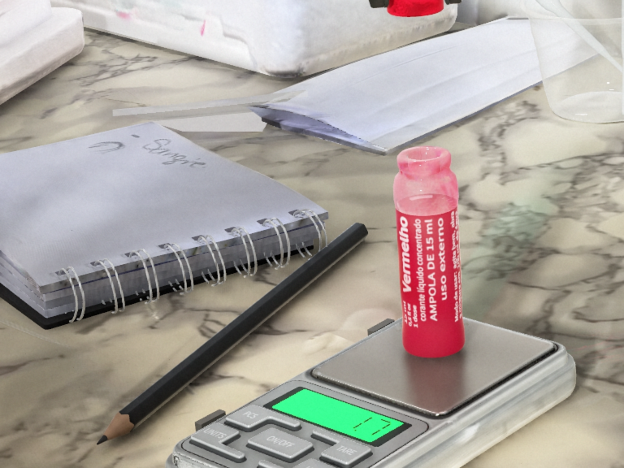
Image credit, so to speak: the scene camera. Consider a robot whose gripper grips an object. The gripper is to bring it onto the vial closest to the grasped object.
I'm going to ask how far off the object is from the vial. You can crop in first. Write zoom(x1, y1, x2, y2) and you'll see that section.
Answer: zoom(310, 0, 540, 230)
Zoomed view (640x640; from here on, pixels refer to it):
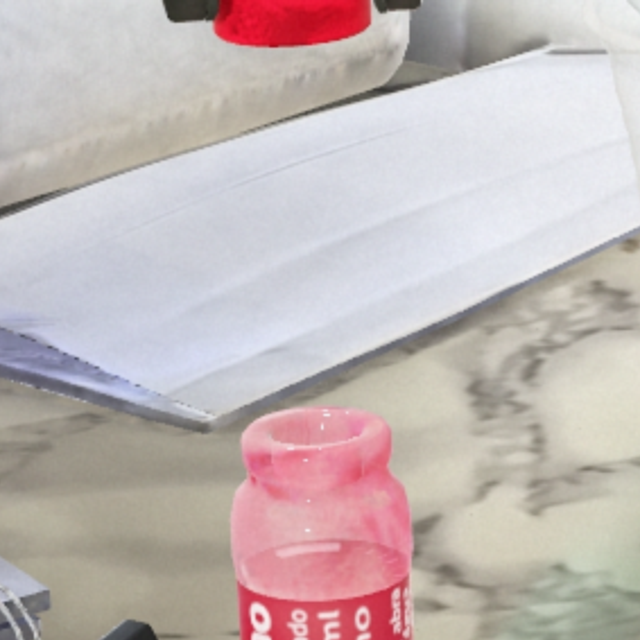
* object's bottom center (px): (292, 29)
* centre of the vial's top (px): (316, 428)
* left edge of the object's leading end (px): (213, 33)
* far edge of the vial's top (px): (314, 403)
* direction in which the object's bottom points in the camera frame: [0.07, 0.94, 0.34]
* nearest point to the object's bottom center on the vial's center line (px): (295, 41)
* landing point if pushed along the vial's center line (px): (313, 412)

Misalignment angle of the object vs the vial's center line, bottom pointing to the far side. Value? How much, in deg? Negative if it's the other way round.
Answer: -1

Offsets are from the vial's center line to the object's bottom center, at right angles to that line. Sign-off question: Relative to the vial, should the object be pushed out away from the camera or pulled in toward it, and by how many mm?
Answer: In toward the camera, 5.0 mm

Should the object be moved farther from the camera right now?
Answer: No

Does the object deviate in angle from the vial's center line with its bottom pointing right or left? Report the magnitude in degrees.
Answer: 0°
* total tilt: 1°
